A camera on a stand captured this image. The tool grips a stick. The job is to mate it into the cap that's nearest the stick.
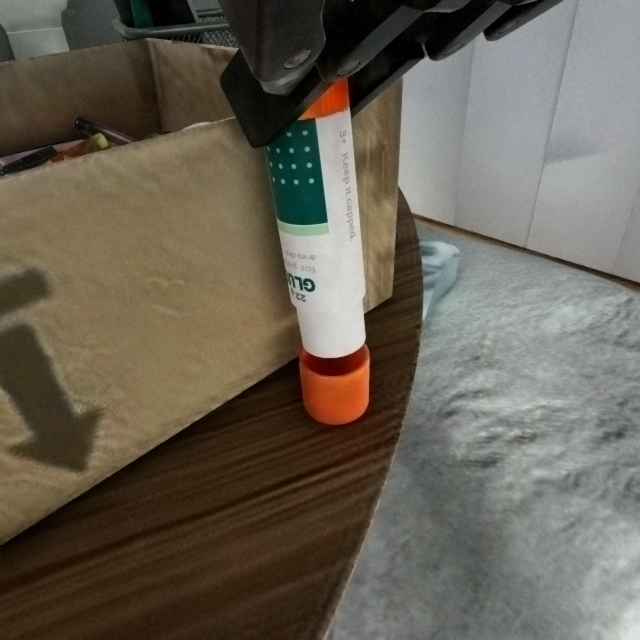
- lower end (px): [334, 339]
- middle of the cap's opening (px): [333, 354]
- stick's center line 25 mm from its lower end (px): [326, 279]
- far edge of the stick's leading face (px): [333, 322]
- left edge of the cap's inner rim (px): [301, 355]
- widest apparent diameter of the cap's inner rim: 64 px
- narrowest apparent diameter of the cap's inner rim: 42 px
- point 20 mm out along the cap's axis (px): [331, 310]
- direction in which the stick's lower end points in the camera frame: [0.12, 0.84, 0.52]
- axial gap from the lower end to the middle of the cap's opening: 5 mm
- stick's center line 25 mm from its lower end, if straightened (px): [331, 282]
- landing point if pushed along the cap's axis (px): [334, 348]
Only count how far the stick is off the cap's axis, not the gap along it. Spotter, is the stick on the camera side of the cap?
No
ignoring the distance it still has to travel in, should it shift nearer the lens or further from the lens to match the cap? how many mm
nearer the lens, 3 mm
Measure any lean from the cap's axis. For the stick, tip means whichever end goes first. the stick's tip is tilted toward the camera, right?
yes
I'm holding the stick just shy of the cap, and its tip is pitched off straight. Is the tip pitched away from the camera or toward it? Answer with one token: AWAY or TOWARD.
TOWARD
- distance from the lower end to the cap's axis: 3 mm
